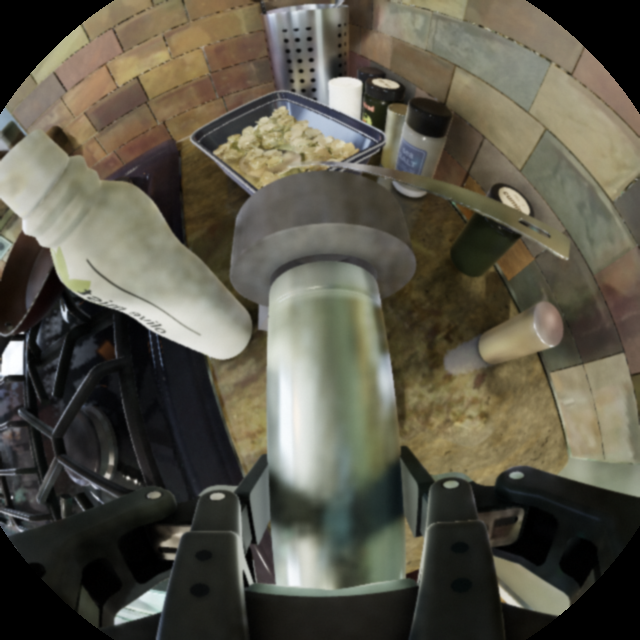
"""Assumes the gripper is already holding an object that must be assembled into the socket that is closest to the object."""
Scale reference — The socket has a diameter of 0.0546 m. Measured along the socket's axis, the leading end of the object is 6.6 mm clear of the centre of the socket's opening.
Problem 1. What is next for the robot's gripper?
Swing the object's back end 9° away from the camera, pivoting on its leading end. Then guide it straight in.

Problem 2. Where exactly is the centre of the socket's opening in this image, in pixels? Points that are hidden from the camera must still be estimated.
(323, 282)

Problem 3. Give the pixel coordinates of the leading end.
(324, 294)

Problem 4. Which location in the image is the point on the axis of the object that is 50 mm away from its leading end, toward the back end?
(330, 395)

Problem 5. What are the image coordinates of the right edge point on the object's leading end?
(377, 291)

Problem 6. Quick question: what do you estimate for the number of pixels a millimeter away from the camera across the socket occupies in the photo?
0.8

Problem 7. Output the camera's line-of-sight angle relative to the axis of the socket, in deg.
64°

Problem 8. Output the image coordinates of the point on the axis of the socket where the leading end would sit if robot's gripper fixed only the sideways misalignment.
(324, 294)

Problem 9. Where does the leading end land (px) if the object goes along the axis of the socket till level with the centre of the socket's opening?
(323, 282)

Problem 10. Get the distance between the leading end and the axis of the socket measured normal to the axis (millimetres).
0.3 mm
